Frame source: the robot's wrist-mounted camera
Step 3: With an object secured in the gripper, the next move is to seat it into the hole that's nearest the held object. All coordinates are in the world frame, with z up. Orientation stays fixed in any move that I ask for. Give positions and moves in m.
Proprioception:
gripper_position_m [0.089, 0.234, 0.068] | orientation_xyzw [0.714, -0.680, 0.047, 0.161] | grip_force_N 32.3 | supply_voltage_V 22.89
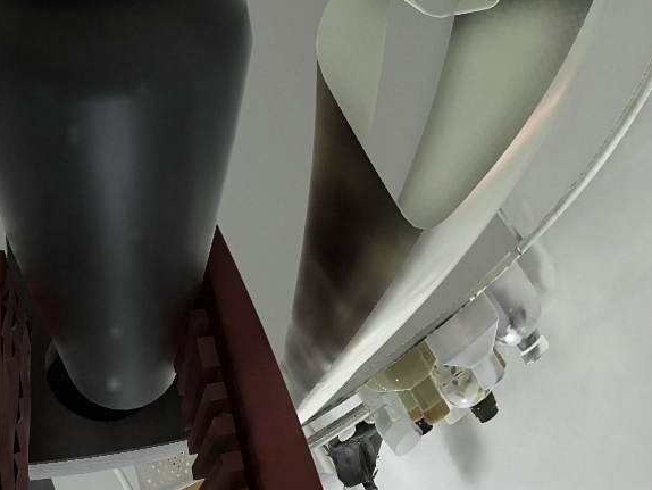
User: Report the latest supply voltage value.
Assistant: 22.89 V
